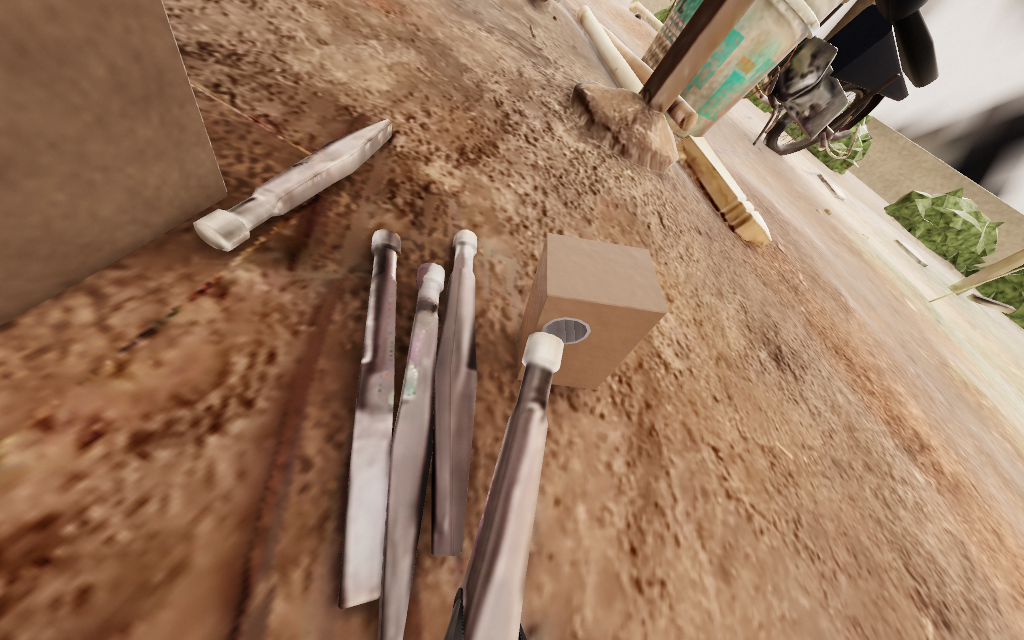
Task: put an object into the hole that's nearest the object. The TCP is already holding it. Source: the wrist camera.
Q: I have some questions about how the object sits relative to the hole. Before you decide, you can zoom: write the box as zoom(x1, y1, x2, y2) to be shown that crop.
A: zoom(440, 290, 620, 470)
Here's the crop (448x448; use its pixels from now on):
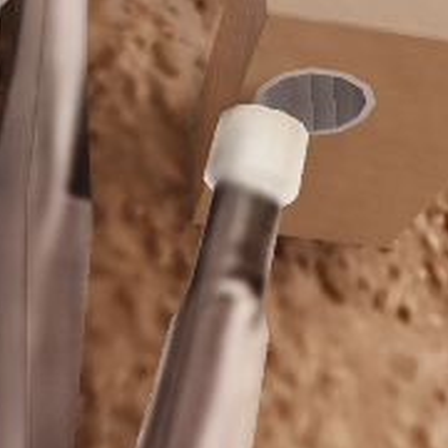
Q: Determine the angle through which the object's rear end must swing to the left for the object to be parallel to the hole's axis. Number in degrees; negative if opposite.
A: -11
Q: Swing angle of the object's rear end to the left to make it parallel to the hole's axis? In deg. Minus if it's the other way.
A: -11
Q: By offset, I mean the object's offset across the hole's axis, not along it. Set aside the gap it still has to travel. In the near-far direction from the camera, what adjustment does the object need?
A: Move it nearer the camera.
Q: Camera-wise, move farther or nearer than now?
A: Nearer
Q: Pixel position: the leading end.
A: (263, 122)
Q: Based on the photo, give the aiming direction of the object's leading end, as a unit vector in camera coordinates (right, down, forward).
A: [0.25, -0.82, 0.52]
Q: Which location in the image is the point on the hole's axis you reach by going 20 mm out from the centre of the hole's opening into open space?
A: (316, 184)
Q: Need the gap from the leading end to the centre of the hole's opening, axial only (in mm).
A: 2.1 mm
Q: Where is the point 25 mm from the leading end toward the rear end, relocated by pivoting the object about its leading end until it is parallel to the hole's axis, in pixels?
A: (263, 224)
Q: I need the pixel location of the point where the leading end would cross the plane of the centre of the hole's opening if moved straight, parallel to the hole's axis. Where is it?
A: (263, 114)
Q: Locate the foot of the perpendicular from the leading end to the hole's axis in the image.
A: (313, 111)
